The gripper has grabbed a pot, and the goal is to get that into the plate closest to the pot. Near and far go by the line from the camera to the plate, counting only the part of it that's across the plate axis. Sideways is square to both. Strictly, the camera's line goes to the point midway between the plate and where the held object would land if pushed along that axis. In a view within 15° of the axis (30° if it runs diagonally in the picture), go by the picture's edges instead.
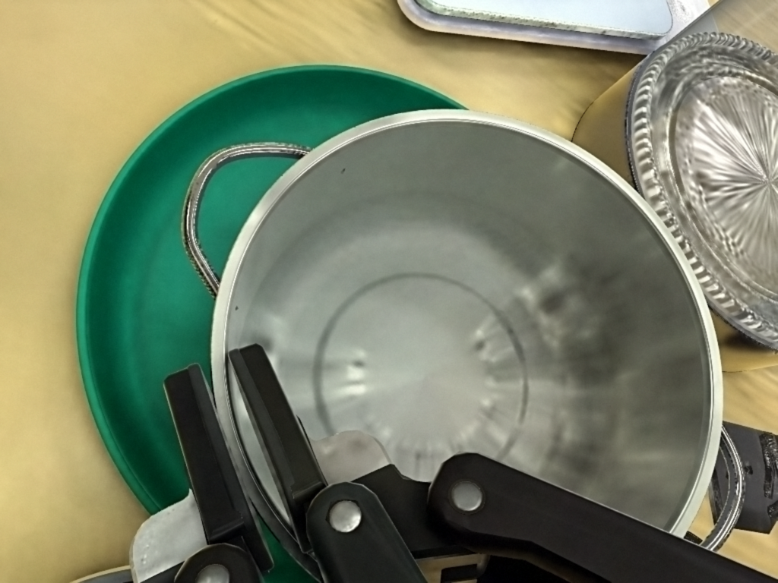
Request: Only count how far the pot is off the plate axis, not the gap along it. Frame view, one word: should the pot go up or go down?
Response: up
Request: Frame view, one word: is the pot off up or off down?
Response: down
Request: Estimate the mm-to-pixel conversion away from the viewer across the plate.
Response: 2.7
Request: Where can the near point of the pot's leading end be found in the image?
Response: [279, 460]
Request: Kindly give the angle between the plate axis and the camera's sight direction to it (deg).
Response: 27°
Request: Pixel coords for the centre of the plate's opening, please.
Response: [389, 305]
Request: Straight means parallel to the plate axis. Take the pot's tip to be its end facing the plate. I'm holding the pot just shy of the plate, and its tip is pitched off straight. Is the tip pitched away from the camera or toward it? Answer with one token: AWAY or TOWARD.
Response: AWAY
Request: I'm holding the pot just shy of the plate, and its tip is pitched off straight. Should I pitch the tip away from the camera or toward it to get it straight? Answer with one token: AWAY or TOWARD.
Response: TOWARD
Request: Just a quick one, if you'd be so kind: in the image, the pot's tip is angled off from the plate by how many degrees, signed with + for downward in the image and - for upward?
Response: +4°
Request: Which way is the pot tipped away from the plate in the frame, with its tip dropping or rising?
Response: dropping
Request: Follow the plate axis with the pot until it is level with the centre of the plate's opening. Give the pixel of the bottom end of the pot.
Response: [414, 381]
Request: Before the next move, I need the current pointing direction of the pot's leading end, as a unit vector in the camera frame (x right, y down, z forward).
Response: [-0.21, 0.29, 0.94]
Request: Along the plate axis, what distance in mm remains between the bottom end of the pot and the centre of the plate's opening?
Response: 7.6 mm
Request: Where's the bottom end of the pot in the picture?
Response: [423, 377]
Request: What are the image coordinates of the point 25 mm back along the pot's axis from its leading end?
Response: [448, 364]
